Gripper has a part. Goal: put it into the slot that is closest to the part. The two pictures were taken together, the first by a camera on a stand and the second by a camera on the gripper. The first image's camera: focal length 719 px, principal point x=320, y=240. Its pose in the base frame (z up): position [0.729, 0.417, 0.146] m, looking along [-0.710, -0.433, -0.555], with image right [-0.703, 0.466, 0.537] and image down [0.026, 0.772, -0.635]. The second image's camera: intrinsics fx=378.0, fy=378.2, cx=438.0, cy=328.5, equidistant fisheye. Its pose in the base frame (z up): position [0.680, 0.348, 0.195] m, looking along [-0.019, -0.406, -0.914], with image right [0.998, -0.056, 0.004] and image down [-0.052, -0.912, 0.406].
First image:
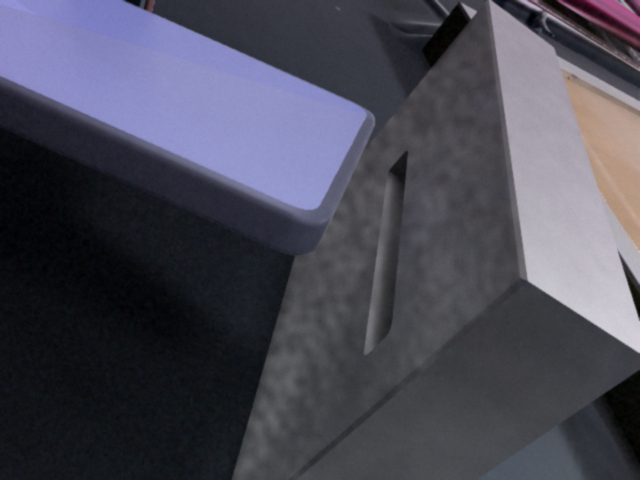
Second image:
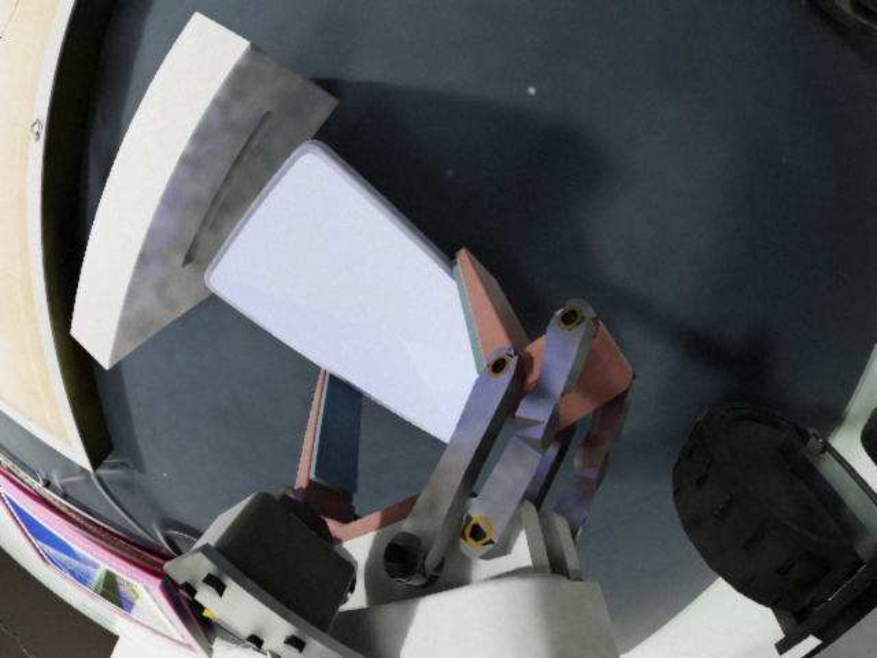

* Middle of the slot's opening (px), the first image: x=389, y=236
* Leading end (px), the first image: x=351, y=175
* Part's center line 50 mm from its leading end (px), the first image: x=141, y=82
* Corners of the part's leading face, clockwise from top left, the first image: x=379, y=114, x=366, y=143, x=311, y=263, x=328, y=224
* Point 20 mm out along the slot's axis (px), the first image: x=318, y=192
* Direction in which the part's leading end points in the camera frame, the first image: [0.91, 0.41, -0.01]
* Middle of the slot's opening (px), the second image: x=222, y=192
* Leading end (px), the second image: x=246, y=211
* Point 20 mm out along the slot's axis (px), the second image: x=258, y=221
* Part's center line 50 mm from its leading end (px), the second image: x=350, y=294
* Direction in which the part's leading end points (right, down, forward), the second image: [-0.66, -0.55, -0.51]
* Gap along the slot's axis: 18 mm
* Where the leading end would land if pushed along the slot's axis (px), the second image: x=212, y=185
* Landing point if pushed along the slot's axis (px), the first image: x=416, y=217
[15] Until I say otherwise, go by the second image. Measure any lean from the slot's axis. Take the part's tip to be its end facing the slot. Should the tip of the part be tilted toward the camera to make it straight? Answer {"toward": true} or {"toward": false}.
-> {"toward": false}
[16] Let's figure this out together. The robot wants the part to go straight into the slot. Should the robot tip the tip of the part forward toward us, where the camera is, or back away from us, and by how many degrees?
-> Back away from us, 15.4 degrees.
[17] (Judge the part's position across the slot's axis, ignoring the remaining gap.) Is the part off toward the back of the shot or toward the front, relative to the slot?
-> Toward the front
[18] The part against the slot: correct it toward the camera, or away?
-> away
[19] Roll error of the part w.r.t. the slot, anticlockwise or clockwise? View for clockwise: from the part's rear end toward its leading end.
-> Anticlockwise
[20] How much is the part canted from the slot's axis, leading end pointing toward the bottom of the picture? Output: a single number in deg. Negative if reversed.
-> -1.1
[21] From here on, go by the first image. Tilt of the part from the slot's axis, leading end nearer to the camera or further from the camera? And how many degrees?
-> Nearer, 13.0°
